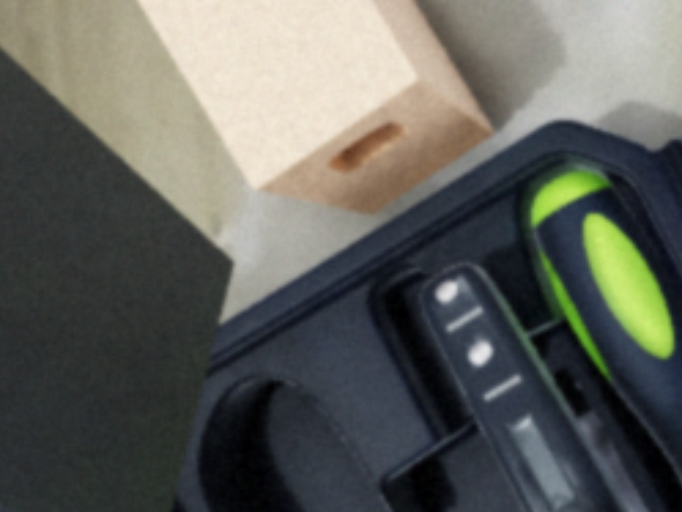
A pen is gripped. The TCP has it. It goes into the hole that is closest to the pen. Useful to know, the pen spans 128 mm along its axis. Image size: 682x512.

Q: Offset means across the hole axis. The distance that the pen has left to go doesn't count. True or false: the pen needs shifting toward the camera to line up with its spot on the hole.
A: False

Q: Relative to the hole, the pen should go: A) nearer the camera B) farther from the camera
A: B

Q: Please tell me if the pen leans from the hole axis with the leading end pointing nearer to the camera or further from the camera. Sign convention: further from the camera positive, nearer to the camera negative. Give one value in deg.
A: 8

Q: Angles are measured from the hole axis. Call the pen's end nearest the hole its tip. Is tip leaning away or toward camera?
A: away

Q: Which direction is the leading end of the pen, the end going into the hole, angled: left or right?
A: right

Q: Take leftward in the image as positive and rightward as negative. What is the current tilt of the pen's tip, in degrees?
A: -2°
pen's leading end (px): (445, 274)
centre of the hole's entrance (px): (368, 147)
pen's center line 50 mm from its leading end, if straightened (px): (569, 475)
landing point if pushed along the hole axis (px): (365, 142)
